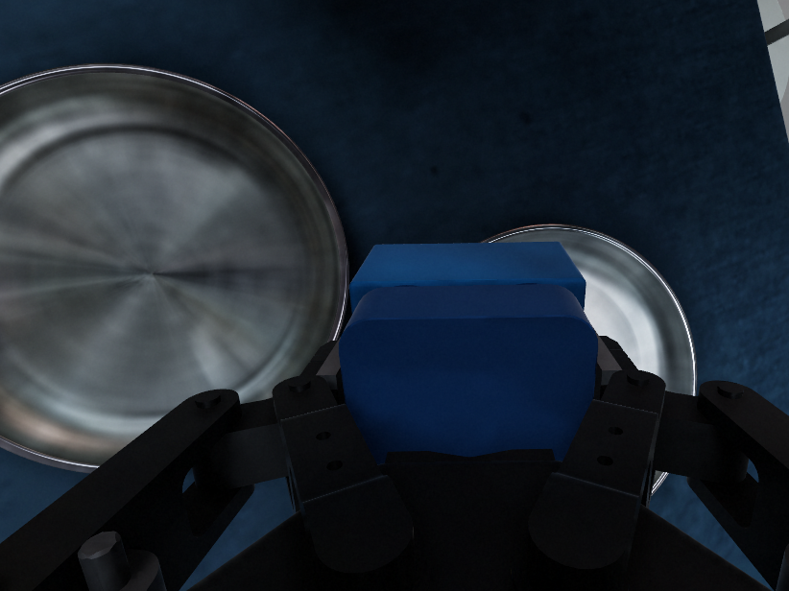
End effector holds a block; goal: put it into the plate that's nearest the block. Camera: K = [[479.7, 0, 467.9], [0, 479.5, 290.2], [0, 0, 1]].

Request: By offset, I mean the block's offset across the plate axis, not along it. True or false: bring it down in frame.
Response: True

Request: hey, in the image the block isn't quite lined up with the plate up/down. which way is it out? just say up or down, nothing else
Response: up

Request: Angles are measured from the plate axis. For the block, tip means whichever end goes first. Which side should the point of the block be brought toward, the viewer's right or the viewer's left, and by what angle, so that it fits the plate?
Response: The viewer's left, 13°

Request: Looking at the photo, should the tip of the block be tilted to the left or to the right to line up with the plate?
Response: To the left.

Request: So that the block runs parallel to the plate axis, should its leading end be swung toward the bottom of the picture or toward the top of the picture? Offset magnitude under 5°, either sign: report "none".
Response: down

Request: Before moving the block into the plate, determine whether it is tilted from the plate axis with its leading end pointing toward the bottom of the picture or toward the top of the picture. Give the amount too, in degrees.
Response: up, 18°

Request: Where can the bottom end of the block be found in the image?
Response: [468, 327]

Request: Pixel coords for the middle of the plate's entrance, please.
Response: [553, 392]

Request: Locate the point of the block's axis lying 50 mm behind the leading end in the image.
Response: [469, 413]

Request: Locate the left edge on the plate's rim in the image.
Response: [391, 404]

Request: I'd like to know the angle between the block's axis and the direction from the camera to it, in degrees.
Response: 26°

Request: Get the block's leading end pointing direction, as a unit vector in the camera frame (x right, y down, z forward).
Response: [0.00, -0.37, 0.93]

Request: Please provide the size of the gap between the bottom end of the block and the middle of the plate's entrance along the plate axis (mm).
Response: 19.1 mm

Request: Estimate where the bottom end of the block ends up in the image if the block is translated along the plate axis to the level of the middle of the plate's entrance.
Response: [457, 320]

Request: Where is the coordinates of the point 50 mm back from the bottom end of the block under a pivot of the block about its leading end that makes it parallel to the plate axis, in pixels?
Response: [515, 355]
